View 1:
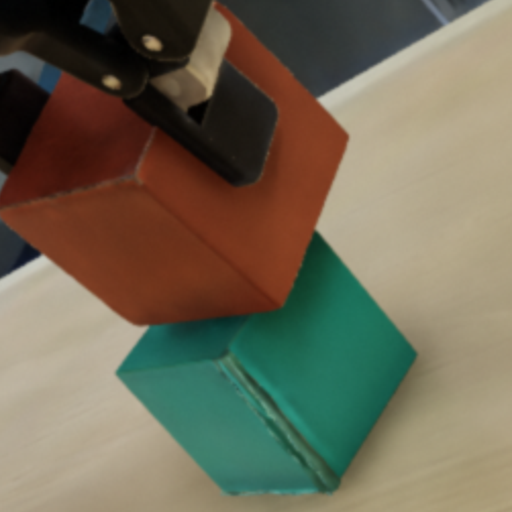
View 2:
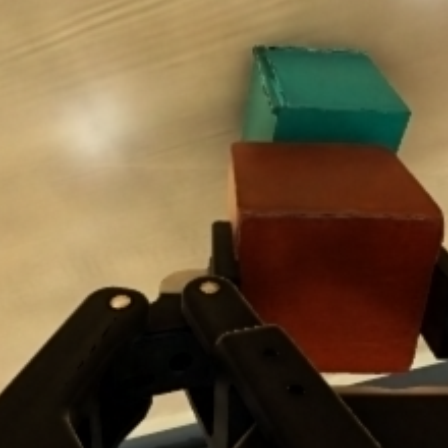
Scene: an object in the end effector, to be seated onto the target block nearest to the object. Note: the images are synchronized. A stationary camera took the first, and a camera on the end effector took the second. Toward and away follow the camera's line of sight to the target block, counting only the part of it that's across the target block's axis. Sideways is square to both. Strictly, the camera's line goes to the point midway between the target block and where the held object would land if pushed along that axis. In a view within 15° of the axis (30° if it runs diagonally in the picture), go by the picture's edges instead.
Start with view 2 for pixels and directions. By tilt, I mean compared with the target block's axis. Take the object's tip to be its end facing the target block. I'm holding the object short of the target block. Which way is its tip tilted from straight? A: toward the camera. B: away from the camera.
B
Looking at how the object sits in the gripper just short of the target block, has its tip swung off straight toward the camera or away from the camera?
Its tip has swung 14° away from the camera.
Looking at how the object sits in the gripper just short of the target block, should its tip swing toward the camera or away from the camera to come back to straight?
Its tip should swing 14° toward the camera.
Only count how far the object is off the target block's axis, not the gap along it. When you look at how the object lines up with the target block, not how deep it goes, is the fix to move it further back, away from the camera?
No
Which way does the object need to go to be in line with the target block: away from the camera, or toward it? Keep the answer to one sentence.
It needs to go toward the camera.
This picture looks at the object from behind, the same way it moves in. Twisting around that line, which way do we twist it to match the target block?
Clockwise.
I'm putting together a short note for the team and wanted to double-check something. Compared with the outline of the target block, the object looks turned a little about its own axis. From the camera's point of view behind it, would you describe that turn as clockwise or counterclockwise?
Counterclockwise
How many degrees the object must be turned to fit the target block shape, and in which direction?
4° clockwise
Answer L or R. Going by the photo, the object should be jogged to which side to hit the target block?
R
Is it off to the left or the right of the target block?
left
